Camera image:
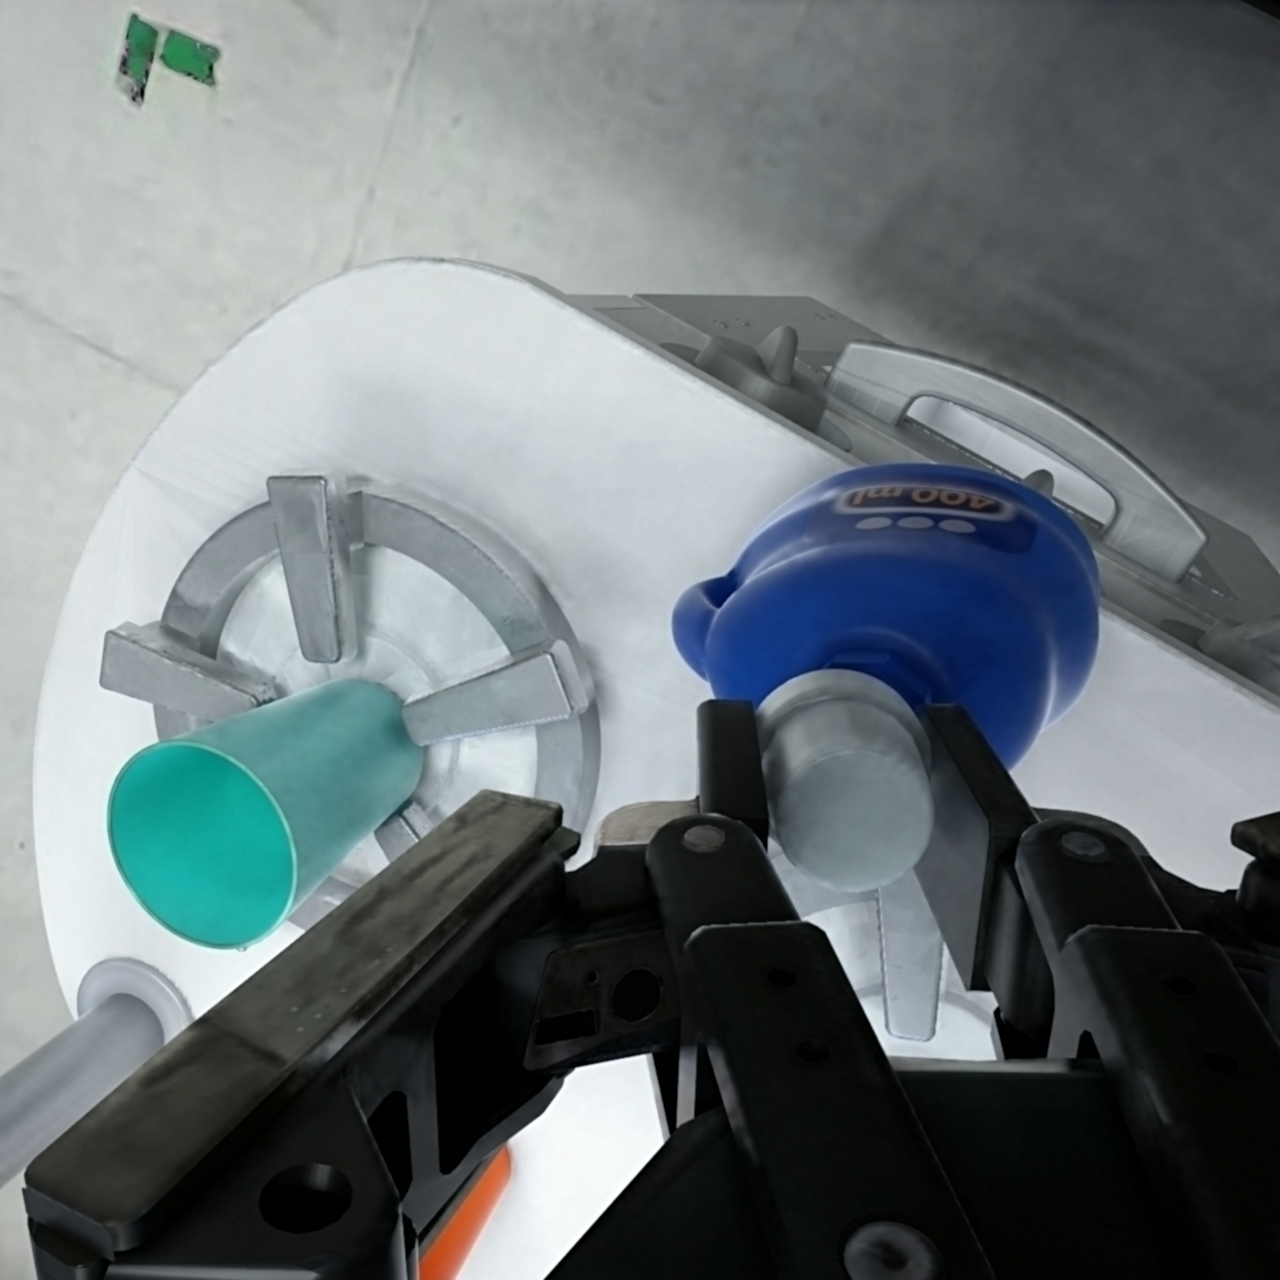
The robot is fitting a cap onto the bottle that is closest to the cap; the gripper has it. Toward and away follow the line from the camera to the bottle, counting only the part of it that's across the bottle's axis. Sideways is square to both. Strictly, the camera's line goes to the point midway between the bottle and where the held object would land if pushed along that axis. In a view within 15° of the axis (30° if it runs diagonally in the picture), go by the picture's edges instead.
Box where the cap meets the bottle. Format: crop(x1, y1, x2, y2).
crop(660, 620, 990, 950)
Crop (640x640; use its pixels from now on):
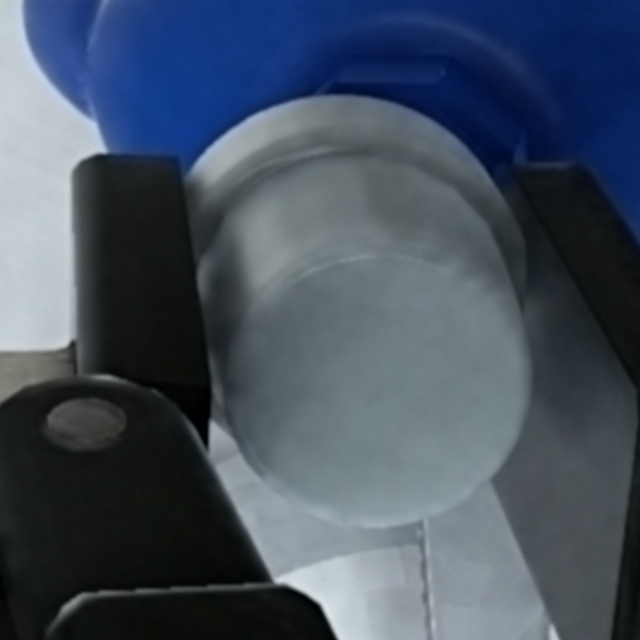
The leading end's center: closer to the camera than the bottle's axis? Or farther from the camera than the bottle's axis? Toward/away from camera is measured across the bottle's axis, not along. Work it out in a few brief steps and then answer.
Leading end at (333, 263), bottle at (391, 200)
Gap along the axis ≈ 12.9 mm
Pushed straight on, it lands at (362, 206)
Its miss has a component of 17.4 px farther from the camera
Scale that way ≈ 12.39 px/mm
Offset = 17.4 / 12.39 = 1.4 mm
=> farther
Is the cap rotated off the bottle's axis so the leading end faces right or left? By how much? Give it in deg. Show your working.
Leading end at (333, 263)
20 mm back along its center line: (369, 367)
If it were straight, that would be at (279, 369)
The difference has a component of 79.9 px right
At about 16.14 px/mm, that's 79.9 / 16.14 = 5.0 mm
Its tail end leans asin(5.0 / 20) = 14° that way, so its leading end points left
=> left, 14 degrees
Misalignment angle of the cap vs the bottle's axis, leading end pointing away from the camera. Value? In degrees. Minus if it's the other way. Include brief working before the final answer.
Leading end at (333, 263)
20 mm back along its center line: (369, 367)
If it were straight, that would be at (279, 369)
The difference has a component of 37.2 px closer to the camera
At about 14.45 px/mm, that's 37.2 / 14.45 = 2.6 mm
Its tail end leans asin(2.6 / 20) = 7° that way, so its leading end points farther from the camera
=> 7
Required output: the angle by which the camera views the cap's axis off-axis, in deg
20 degrees
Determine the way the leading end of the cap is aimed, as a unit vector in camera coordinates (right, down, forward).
[0.04, -0.24, 0.97]
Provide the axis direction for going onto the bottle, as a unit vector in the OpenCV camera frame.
[0.31, -0.25, 0.92]
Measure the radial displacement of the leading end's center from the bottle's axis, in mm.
2.2 mm
